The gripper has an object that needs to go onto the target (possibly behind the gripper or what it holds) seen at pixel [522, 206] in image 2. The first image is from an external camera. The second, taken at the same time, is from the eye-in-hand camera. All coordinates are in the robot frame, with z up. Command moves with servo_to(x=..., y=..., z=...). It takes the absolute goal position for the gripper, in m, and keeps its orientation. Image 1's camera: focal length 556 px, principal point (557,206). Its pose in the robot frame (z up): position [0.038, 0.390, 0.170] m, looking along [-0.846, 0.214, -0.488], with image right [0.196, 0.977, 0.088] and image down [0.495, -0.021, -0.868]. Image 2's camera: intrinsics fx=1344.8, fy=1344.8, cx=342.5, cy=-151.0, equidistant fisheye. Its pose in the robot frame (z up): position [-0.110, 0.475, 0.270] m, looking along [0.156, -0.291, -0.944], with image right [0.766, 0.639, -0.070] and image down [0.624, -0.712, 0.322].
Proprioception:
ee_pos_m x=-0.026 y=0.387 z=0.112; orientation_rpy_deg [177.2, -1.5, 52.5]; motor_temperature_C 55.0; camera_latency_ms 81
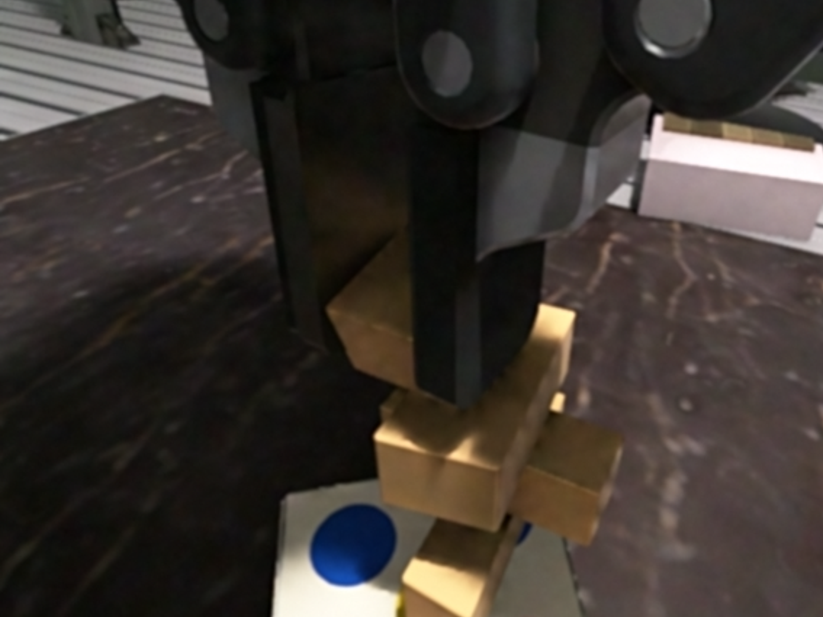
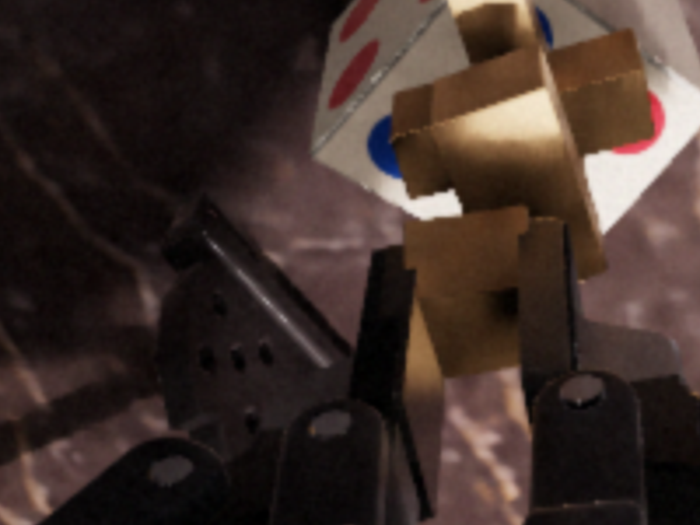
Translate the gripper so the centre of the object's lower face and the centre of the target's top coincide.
servo_to(x=-0.024, y=0.394, z=0.106)

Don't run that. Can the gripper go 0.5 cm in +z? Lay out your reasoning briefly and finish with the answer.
Now at x=-0.026 y=0.387 z=0.112
Move by x=0.000 y=0.000 z=0.005
x: -0.026 + 0.000 = -0.026
y: 0.387 + 0.000 = 0.387
z: 0.112 + 0.005 = 0.117
Final answer: servo_to(x=-0.026, y=0.387, z=0.117)
